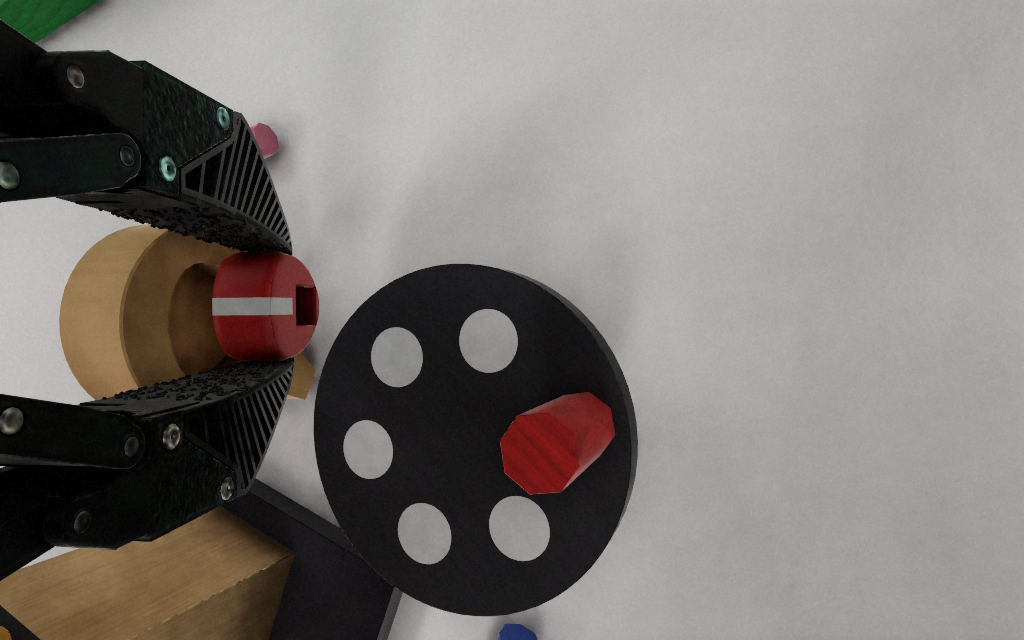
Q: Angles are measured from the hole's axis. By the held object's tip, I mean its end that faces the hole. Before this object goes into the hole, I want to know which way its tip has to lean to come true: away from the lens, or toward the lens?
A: Away from the lens
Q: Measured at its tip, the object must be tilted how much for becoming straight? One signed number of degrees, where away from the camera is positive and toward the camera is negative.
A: +14°
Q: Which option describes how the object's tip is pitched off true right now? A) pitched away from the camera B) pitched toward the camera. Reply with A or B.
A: B
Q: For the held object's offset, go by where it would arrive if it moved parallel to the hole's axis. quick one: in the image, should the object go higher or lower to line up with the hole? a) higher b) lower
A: b
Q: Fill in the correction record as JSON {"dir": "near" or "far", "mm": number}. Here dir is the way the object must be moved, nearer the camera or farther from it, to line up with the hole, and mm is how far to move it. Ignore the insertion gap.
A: {"dir": "far", "mm": 3.1}
